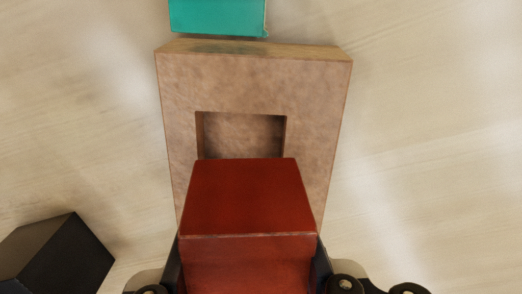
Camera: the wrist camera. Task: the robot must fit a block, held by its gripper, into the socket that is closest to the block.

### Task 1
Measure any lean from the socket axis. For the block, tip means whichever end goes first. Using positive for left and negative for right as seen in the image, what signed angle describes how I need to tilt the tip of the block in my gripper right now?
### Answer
-6°

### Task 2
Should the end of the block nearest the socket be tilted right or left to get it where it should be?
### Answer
right

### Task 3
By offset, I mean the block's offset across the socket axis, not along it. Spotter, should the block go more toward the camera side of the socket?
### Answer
Yes

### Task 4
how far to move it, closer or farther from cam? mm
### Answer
closer, 11.9 mm

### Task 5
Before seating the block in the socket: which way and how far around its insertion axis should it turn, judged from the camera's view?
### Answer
clockwise 2°

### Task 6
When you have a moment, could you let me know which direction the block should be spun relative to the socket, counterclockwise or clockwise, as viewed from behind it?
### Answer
Clockwise

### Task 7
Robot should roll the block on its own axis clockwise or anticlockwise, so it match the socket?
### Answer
clockwise

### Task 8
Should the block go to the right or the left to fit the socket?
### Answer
It should go to the left.
